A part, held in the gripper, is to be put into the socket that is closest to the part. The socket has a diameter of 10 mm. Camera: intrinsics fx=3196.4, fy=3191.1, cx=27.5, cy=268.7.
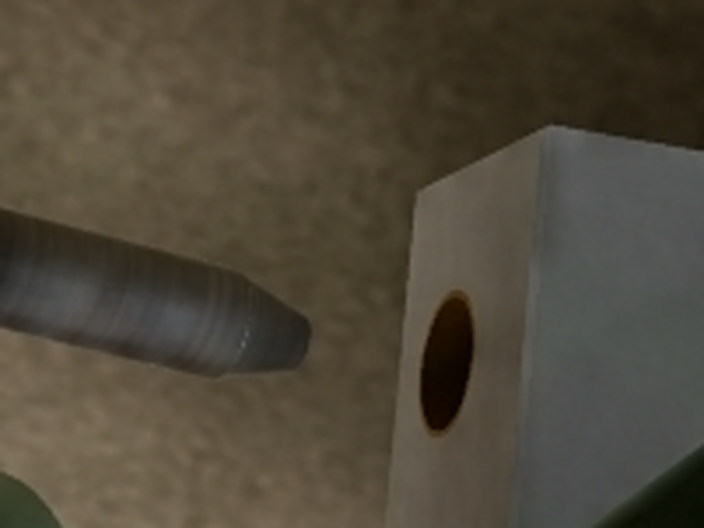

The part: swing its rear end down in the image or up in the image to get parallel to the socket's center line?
down
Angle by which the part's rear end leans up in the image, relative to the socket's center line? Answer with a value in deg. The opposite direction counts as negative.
5
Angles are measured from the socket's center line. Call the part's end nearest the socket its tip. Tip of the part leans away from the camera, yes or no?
Yes
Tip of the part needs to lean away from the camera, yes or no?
No
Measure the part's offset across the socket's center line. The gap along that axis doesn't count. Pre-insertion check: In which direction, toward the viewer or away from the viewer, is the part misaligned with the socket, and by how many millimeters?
Toward the viewer, 5.7 mm
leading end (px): [298, 343]
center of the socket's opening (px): [446, 363]
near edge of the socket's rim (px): [470, 367]
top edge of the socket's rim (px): [456, 296]
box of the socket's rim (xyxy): [420, 296, 472, 431]
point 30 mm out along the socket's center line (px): [52, 301]
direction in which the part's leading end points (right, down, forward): [0.89, 0.23, 0.39]
